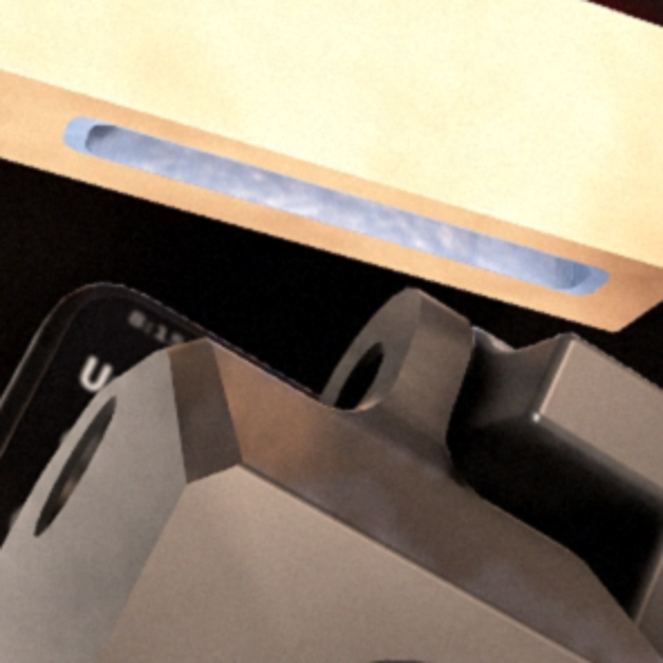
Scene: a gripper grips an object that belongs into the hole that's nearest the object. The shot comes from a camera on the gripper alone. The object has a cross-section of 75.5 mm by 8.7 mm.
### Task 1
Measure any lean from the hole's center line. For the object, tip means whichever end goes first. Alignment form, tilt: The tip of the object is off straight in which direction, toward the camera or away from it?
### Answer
The tip is off straight by 10° away from the camera.
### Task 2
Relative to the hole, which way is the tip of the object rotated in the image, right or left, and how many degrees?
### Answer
Right, 11 degrees
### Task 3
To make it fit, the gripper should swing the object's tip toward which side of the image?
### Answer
Left
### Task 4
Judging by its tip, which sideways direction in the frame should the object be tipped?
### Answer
Left
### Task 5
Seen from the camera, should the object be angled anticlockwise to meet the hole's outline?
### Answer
Yes
